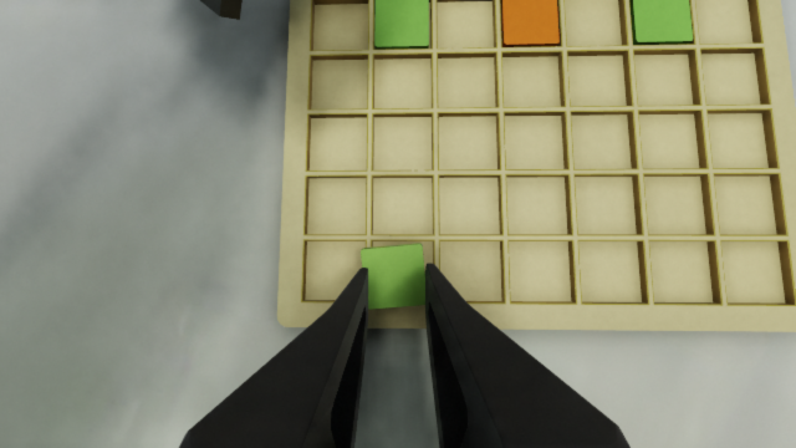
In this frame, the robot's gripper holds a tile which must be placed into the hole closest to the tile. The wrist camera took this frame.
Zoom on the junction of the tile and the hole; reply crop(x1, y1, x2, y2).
crop(340, 210, 470, 340)
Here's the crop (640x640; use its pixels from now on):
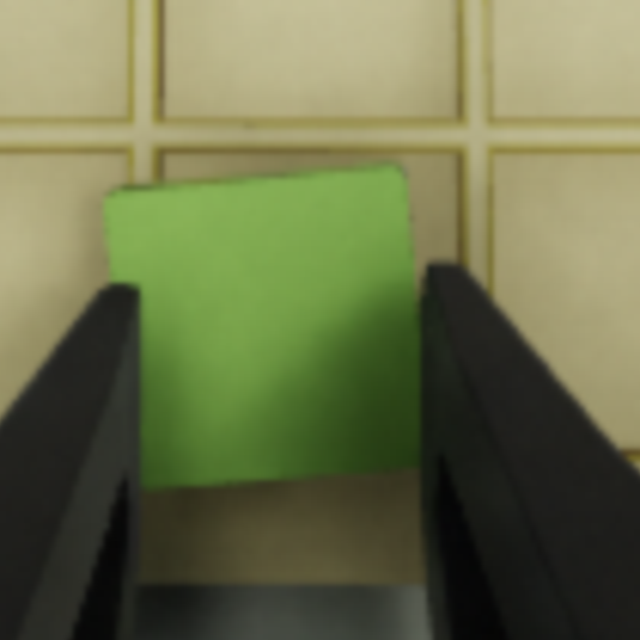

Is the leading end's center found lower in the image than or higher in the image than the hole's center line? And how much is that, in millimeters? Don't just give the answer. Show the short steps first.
Leading end at [270, 318], hole at [308, 300]
Gap along the axis ≈ 3.3 mm
Pushed straight in, it lands at [272, 315]
Its miss has a component of 15.0 px down in the image
Scale that way ≈ 11.75 px/mm
Offset = 15.0 / 11.75 = 1.3 mm
Final answer: 1.3 mm lower

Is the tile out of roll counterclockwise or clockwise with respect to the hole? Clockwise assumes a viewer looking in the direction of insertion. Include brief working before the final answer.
Across its leading end, its midline runs from [124, 331] to [418, 306]
Matched to the hole, that would run from [123, 317] to [418, 320]
So it's rolled about 5° counterclockwise
Final answer: counterclockwise

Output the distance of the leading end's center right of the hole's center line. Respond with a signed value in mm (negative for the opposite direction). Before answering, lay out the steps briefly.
Leading end at [270, 318], hole at [308, 300]
Gap along the axis ≈ 3.3 mm
Pushed straight in, it lands at [272, 315]
Its miss has a component of 36.7 px left
Scale that way ≈ 11.5 px/mm
Offset = 36.7 / 11.5 = 3.2 mm
Final answer: -3.2

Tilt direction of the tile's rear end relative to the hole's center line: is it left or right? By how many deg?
Unclear from this view: somewhere between 14° left and 19° right. I'd look again from closer, or from another side.
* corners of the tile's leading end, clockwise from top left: [108, 185], [404, 157], [431, 451], [140, 474]
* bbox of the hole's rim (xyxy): [154, 150, 464, 455]
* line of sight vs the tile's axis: 15°
